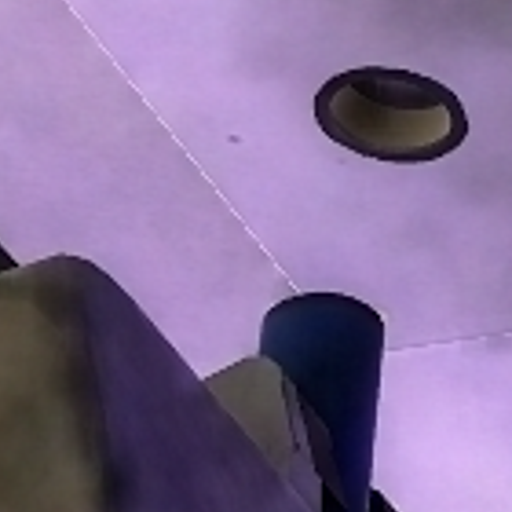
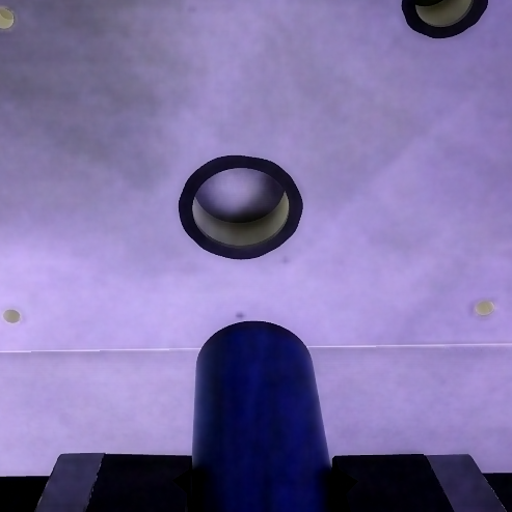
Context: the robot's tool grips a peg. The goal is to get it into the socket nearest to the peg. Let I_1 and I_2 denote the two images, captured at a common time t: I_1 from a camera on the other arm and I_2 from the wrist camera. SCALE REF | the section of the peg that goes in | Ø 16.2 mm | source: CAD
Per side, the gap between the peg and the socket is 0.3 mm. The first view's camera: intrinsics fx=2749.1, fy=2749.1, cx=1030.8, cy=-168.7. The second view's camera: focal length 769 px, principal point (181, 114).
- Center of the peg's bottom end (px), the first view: (323, 326)
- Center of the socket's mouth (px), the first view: (390, 116)
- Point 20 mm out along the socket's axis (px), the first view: (363, 230)
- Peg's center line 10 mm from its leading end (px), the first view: (316, 388)
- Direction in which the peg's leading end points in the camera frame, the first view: [-0.09, -0.68, 0.73]
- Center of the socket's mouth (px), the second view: (240, 209)
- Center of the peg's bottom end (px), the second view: (254, 368)
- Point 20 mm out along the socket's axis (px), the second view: (245, 282)
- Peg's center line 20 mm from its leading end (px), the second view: (260, 481)
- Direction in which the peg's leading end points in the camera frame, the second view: [0.05, -0.33, 0.94]
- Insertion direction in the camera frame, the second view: [0.03, -0.45, 0.89]
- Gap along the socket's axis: 34.9 mm
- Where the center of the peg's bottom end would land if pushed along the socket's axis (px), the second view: (244, 223)
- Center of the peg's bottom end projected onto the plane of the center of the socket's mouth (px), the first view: (373, 121)
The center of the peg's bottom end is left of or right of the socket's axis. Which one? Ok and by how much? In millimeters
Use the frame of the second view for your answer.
Right, 0.4 mm
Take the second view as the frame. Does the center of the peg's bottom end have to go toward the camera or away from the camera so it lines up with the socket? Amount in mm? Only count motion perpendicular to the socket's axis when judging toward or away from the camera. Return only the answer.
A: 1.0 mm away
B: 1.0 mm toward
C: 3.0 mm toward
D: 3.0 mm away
C
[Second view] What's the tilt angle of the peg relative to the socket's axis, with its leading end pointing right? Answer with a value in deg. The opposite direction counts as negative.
+0.6
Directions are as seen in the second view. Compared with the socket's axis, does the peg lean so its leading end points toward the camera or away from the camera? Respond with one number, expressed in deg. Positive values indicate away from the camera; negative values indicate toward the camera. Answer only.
+7.4
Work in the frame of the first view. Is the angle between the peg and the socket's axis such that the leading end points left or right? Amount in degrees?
Left, 5.7 degrees
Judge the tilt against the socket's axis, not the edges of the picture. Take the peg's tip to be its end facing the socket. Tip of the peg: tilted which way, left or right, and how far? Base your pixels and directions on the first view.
5.7° to the left
